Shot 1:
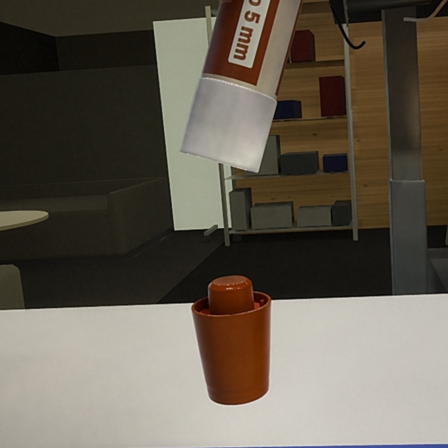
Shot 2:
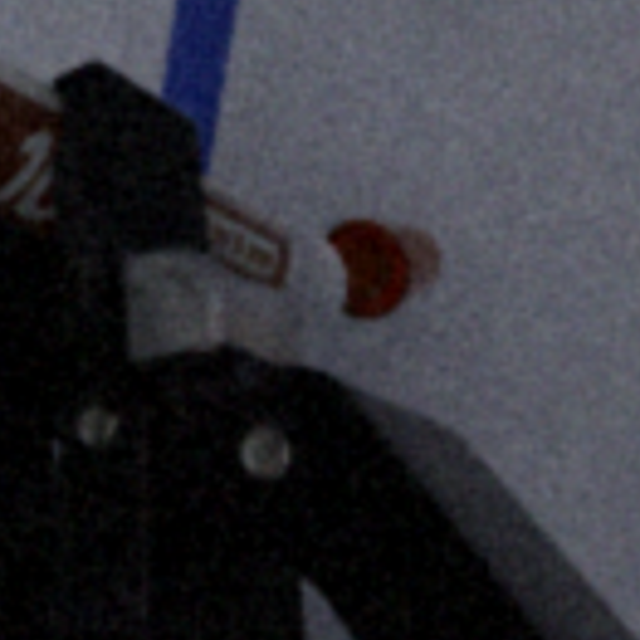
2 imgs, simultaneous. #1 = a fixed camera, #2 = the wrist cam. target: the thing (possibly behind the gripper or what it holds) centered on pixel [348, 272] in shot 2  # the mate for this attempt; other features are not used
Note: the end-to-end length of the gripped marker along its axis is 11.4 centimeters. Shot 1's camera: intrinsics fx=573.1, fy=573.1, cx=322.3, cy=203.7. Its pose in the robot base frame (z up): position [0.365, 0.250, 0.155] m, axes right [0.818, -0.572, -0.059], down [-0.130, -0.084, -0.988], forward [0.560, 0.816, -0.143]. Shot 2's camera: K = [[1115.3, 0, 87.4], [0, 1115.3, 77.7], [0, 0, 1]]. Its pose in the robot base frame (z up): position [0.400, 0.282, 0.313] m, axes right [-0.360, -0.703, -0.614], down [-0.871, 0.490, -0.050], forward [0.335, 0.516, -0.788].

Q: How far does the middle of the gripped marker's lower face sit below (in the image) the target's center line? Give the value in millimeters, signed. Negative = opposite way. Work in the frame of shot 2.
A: 1.0
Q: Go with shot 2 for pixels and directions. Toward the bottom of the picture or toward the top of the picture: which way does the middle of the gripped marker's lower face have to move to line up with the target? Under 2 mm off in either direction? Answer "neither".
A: neither
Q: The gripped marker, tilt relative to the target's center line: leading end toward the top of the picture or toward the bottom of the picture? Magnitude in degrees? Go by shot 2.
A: 20° down
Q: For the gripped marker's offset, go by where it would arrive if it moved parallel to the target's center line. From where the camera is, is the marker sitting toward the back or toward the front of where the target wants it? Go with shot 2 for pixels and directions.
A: front
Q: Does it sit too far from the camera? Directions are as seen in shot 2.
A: No.
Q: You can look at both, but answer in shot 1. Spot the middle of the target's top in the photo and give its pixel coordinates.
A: (229, 280)
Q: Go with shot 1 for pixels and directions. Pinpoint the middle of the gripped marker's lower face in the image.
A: (218, 162)
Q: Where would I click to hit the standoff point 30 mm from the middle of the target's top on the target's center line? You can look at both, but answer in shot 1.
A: (218, 153)
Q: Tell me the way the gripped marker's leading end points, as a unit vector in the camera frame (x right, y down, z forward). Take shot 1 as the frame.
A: [-0.27, 0.96, 0.02]
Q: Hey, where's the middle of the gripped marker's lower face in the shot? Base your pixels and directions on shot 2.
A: (297, 288)
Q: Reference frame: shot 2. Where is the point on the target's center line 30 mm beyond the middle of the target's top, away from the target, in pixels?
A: (269, 288)
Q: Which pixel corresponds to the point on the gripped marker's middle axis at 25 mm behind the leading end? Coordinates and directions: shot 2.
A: (212, 246)
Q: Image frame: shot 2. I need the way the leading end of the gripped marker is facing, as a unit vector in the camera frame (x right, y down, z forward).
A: [0.63, 0.38, 0.68]
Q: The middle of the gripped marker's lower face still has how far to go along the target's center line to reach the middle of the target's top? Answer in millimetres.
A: 28.2 mm
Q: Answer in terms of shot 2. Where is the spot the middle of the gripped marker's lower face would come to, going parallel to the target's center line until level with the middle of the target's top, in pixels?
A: (369, 273)
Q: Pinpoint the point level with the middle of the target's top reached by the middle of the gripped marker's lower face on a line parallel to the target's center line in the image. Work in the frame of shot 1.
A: (229, 285)
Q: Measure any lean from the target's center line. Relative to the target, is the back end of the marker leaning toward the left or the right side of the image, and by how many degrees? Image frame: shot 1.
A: Toward the right side, 20 degrees
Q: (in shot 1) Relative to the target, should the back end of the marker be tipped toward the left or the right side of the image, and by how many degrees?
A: Toward the left side, 20 degrees
